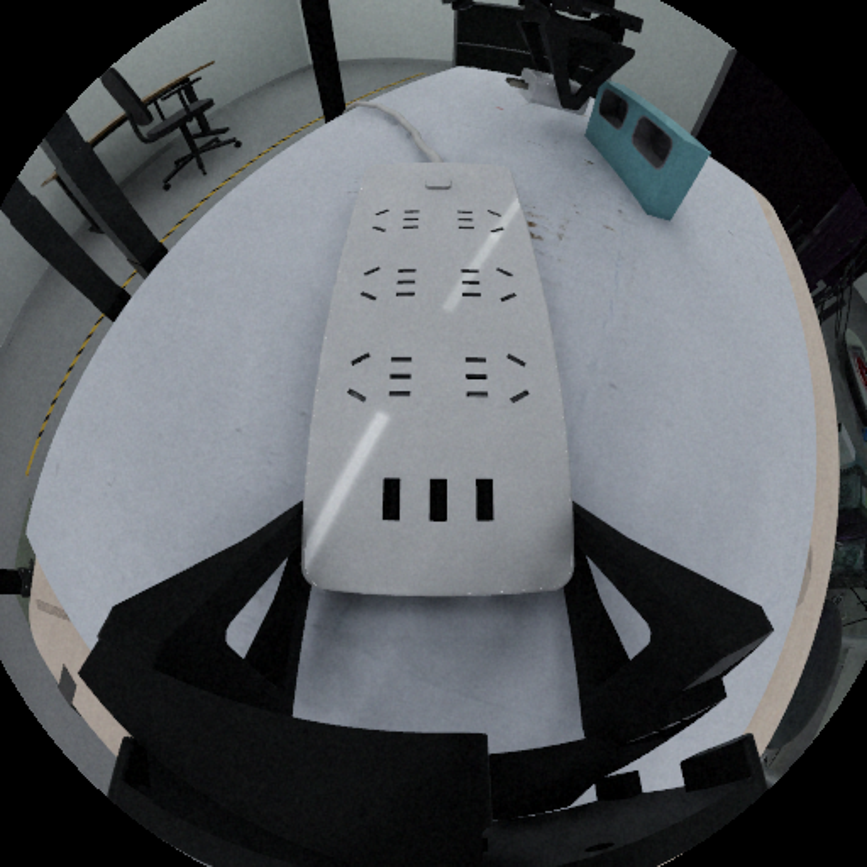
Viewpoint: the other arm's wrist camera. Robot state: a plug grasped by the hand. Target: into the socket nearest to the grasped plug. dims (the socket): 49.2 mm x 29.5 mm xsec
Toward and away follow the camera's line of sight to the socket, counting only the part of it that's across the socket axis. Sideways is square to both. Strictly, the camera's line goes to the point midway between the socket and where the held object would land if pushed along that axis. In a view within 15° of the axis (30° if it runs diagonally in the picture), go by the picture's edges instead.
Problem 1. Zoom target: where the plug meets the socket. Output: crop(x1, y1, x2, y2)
crop(470, 20, 650, 200)
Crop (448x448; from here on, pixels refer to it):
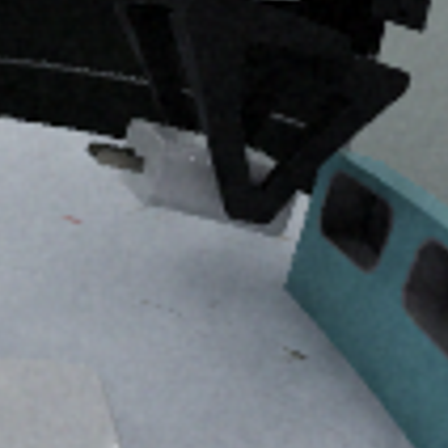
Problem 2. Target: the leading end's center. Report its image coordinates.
(270, 194)
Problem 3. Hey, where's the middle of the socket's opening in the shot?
(353, 219)
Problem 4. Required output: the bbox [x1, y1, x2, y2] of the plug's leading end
[239, 148, 306, 245]
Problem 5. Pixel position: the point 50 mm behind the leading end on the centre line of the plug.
(134, 159)
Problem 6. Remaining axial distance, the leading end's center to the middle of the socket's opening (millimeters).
30.8 mm
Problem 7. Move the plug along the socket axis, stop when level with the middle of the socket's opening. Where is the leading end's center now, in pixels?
(347, 214)
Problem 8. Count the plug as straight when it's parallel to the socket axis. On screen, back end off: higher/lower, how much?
Higher, 4°
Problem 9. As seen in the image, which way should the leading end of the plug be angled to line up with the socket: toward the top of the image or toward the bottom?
top
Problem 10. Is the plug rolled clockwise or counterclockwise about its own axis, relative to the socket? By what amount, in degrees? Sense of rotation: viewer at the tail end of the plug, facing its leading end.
Counterclockwise, 1°
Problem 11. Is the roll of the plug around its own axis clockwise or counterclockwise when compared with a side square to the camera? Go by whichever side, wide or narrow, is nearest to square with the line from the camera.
Clockwise
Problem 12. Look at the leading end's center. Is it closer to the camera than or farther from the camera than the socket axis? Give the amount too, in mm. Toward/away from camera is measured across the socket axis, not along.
Can't tell exactly from this view: probably between 1.0 mm closer and 12.0 mm farther. A closer look or another angle would help.
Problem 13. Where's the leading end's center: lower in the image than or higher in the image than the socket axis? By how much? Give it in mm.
Higher, 1.2 mm
